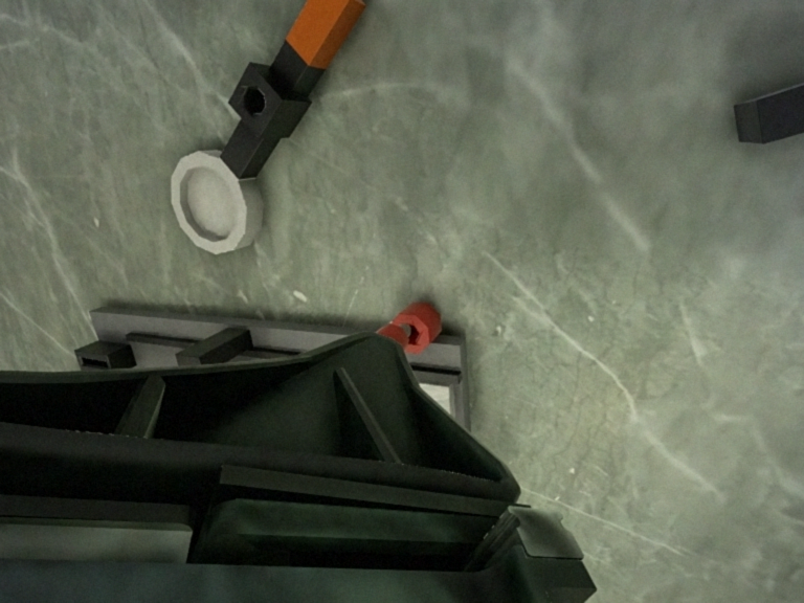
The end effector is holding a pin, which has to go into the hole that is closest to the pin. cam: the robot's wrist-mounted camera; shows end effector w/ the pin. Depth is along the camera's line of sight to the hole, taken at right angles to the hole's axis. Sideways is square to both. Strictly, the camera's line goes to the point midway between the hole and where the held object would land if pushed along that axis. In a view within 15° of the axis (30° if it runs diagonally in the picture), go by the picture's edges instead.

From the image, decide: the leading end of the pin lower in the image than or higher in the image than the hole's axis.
Higher
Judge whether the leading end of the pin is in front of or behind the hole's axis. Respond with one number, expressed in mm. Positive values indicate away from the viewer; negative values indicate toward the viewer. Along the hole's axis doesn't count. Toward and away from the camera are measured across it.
-4.6
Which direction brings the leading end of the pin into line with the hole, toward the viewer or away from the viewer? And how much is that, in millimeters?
4.6 mm away
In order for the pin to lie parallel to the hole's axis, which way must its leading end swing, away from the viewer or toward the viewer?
Toward
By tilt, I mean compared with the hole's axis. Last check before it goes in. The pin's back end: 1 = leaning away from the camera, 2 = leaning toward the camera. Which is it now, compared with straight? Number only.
2
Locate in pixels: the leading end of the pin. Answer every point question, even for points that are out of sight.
(406, 328)
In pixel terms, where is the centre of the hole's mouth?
(409, 334)
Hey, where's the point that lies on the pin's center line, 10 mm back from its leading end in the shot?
(397, 336)
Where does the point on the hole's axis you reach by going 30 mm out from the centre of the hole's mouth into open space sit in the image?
(376, 366)
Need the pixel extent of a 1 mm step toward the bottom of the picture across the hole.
2.4
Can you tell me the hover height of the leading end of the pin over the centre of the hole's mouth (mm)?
5.3
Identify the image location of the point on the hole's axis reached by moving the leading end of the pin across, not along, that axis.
(403, 339)
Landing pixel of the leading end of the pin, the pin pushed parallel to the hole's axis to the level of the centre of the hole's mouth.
(411, 323)
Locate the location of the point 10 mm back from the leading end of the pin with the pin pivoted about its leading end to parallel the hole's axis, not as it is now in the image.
(396, 338)
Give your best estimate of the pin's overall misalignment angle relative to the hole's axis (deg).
4
